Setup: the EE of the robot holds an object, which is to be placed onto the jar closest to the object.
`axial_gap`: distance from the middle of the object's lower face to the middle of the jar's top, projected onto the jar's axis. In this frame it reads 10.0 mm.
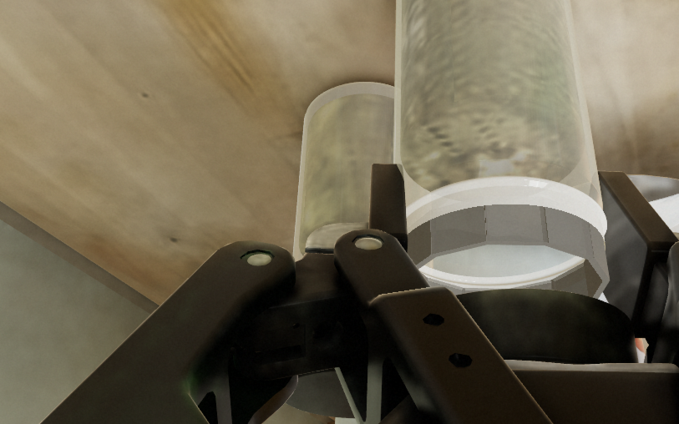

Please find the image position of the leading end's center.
(506, 338)
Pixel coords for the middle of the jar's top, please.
(500, 291)
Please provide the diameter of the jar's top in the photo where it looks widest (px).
208 px
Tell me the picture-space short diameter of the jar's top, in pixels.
88 px
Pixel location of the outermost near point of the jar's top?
(496, 241)
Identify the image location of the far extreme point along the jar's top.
(504, 330)
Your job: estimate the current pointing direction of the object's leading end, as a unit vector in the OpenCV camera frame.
[0.02, -0.86, 0.51]
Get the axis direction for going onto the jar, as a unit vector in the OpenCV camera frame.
[0.01, -0.85, 0.52]
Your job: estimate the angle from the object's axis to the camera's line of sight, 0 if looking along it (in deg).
69°
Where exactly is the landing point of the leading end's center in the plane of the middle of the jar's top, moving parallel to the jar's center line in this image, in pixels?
(502, 294)
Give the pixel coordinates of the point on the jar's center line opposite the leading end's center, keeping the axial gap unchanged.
(504, 335)
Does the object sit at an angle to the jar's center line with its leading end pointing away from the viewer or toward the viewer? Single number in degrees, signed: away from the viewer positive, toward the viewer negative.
0
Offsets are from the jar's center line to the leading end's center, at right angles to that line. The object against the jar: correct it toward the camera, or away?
toward the camera
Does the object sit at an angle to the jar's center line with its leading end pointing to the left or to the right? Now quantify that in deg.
Right, 1°
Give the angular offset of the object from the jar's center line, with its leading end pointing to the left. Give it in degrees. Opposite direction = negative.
-1
